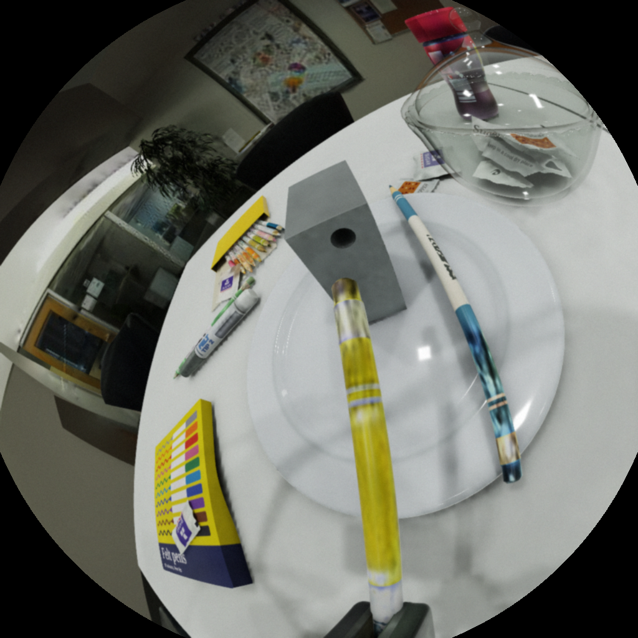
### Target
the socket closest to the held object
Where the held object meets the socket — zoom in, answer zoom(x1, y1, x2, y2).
zoom(200, 100, 490, 390)
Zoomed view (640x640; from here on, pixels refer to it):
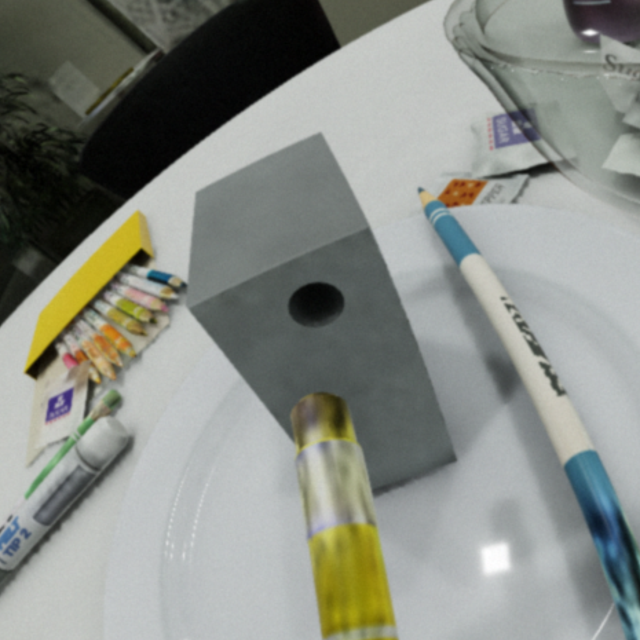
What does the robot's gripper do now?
Tilt the held object's back end 7° to the near side, pivoting on its leading end. Move the held object 2.5 mm right and 4.8 mm to the far side. Then push it straight in.
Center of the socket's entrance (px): (316, 305)
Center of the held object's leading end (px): (318, 405)
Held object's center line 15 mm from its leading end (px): (340, 522)
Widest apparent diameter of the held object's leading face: 58 px
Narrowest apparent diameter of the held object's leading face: 34 px
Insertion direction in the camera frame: [-0.06, -0.82, 0.57]
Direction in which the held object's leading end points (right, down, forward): [-0.10, -0.88, 0.47]
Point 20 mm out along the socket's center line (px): (336, 396)
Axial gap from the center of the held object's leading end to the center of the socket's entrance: 25.4 mm
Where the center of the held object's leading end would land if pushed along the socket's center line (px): (295, 284)
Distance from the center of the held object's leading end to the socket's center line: 5.4 mm
